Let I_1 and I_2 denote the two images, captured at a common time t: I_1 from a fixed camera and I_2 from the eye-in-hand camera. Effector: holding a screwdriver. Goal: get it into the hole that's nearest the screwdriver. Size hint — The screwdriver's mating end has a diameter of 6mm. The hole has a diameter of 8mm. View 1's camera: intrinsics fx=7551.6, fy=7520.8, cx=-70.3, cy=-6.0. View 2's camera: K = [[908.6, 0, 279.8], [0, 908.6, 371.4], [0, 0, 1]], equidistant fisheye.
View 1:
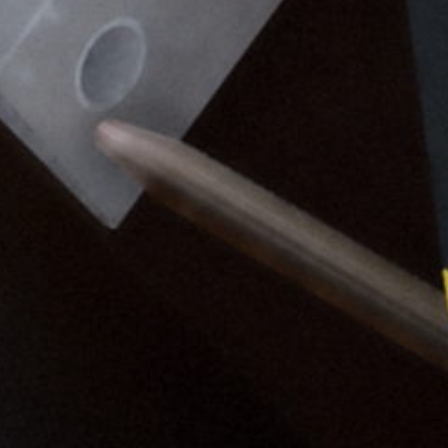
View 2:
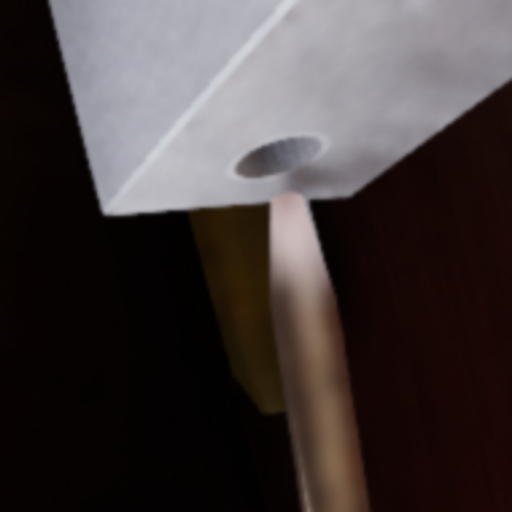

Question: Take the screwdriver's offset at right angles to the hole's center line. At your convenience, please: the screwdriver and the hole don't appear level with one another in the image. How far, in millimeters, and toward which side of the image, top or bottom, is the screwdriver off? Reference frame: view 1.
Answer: Toward the bottom, 6 mm
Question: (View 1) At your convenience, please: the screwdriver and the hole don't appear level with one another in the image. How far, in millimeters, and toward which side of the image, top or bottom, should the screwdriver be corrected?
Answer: Toward the top, 6 mm
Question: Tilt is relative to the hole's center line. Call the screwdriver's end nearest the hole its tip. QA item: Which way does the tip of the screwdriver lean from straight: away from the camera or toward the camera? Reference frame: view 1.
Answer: The tip leans 8° away from the camera.
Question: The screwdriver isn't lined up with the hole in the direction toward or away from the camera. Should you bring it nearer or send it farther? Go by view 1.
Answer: Nearer
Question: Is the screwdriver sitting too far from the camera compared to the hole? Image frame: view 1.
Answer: Yes
